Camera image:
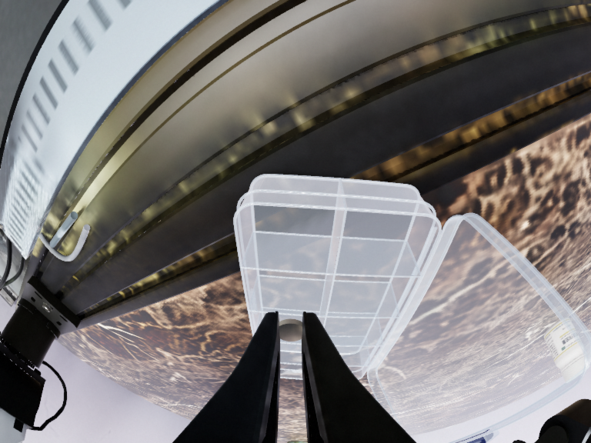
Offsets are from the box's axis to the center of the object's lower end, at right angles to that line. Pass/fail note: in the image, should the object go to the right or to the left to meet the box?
To the left

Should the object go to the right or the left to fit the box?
It should go to the left.

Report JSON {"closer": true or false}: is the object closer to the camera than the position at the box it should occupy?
{"closer": true}

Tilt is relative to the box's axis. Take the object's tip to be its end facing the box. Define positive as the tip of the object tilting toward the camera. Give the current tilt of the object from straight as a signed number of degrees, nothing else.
-7.8

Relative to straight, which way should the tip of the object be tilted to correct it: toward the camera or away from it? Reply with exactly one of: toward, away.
toward

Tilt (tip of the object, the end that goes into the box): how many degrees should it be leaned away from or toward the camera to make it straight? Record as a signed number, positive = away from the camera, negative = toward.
-7.8°
